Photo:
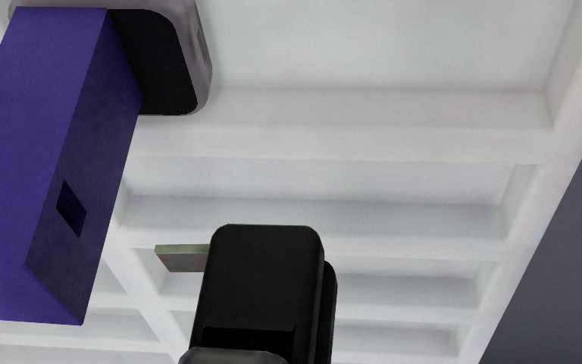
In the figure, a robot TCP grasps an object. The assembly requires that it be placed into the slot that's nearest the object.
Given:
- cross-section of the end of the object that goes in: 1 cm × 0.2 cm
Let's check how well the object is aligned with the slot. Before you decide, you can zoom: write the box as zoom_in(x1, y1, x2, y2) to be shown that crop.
zoom_in(0, 74, 290, 364)
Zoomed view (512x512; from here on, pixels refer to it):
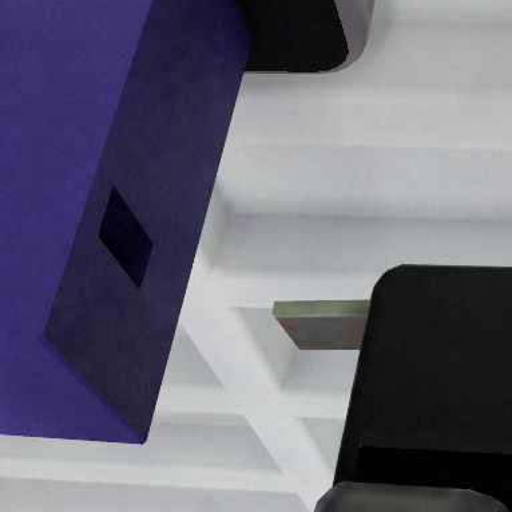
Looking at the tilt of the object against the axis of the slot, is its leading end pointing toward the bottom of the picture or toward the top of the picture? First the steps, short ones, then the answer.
Leading end at (286, 326)
10 mm back along its center line: (366, 325)
If it were straight, that would be at (367, 331)
The difference has a component of 5.8 px toward the top of the picture
At about 8.46 px/mm, that's 5.8 / 8.46 = 0.7 mm
Its back end leans asin(0.7 / 10) = 4° that way, so its leading end points toward the bottom of the picture
Answer: Down
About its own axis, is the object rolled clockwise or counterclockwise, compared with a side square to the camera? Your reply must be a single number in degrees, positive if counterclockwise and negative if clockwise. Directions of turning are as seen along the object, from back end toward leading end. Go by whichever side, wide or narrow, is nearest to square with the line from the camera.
-25
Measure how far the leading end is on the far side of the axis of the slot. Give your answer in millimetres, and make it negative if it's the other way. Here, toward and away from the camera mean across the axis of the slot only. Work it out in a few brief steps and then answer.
Leading end at (286, 326), slot at (127, 239)
Gap along the axis ≈ 23.9 mm
Pushed straight in, it lands at (97, 315)
Its miss has a component of 23.5 px to the near side
Scale that way ≈ 3.52 px/mm
Offset = 23.5 / 3.52 = 6.7 mm
Answer: -6.7
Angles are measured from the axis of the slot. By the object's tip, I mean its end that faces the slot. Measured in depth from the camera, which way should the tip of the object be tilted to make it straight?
Toward the camera
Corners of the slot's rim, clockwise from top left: (113, 184), (153, 243), (140, 291), (97, 235)
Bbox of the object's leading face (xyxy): [271, 301, 300, 351]
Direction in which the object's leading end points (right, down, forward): [-0.99, 0.03, 0.16]
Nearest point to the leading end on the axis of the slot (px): (307, 248)
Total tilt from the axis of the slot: 5°
